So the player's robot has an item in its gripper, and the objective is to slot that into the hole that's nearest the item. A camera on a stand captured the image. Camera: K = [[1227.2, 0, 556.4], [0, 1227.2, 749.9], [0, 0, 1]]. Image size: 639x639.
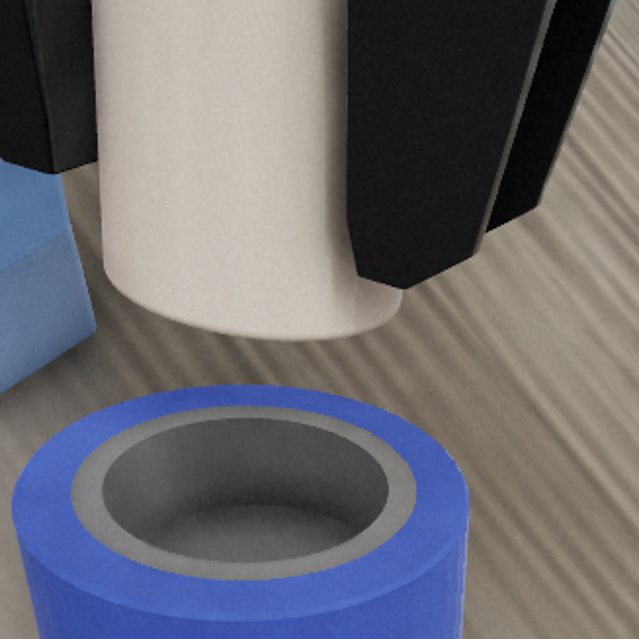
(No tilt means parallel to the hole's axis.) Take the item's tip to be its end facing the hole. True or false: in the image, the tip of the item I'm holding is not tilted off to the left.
False
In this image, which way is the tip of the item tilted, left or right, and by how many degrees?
Left, 5 degrees
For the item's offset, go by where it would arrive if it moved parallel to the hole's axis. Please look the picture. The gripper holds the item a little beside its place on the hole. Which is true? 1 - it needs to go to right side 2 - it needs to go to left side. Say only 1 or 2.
2
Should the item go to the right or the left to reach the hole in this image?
The left
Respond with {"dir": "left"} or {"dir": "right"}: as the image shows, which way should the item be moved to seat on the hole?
{"dir": "left"}
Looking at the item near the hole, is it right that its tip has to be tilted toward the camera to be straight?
No
